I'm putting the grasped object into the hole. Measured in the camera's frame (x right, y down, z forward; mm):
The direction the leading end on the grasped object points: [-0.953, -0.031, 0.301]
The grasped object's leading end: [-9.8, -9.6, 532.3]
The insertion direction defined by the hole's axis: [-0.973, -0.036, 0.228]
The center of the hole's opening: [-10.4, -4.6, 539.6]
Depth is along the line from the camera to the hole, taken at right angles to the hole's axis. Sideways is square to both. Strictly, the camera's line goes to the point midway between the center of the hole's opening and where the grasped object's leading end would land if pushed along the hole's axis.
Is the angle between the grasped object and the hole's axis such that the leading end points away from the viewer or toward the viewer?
Away
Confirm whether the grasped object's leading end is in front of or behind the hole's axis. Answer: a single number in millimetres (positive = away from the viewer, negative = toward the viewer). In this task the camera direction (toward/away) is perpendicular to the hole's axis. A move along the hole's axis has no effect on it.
-7.0
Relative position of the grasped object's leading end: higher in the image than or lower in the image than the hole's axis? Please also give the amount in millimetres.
5.1 mm higher
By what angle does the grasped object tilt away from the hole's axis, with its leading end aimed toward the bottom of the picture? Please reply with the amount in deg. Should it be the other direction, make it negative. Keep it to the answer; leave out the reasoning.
0.3
